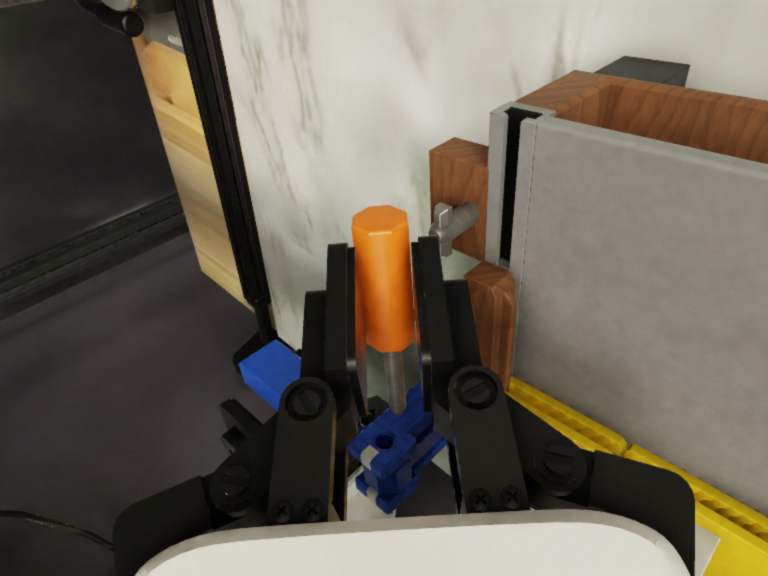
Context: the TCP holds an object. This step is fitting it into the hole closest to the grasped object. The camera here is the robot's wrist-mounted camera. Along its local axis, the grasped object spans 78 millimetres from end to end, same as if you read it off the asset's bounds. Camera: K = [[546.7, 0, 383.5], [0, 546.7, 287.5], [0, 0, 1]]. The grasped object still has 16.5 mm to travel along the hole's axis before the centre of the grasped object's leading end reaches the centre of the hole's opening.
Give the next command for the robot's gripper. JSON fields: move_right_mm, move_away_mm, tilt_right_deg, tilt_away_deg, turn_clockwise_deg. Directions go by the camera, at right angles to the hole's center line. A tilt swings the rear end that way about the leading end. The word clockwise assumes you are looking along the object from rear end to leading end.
{"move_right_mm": -6.1, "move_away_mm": 1.6, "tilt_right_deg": 1, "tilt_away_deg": -1, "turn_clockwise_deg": 0}
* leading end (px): (398, 412)
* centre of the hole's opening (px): (383, 440)
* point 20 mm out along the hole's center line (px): (379, 404)
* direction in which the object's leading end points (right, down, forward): [0.08, 0.80, 0.60]
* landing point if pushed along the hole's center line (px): (400, 441)
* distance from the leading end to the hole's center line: 6 mm
